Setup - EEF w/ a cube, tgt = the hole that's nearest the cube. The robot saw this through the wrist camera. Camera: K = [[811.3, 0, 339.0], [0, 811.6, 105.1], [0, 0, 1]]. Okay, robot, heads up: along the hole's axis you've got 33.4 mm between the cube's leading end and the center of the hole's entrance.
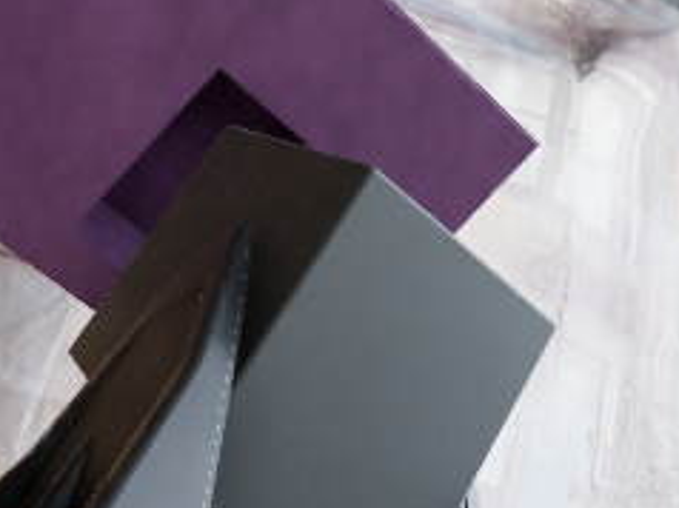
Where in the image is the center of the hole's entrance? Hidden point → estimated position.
(229, 219)
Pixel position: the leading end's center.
(245, 296)
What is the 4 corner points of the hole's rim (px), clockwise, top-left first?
(219, 67), (380, 208), (237, 359), (69, 232)
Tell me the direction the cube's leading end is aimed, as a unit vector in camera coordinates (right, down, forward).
[-0.53, -0.10, 0.84]
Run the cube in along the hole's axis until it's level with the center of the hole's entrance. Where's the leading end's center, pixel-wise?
(241, 236)
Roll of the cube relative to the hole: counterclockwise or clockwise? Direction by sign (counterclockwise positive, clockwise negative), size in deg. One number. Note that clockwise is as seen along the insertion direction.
2
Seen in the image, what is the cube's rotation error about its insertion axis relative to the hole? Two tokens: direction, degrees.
anticlockwise 2
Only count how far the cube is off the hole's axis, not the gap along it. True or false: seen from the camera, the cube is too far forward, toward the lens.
False
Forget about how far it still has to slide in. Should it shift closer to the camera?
Yes
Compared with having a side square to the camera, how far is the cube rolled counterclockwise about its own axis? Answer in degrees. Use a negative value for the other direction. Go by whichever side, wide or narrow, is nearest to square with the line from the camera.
1
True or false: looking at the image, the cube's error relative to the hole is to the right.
True
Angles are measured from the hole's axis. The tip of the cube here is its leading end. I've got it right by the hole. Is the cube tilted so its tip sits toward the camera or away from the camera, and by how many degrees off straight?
Tip away from the camera, 5°
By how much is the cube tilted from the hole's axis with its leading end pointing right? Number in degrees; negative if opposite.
-24
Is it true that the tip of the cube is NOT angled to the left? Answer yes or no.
no
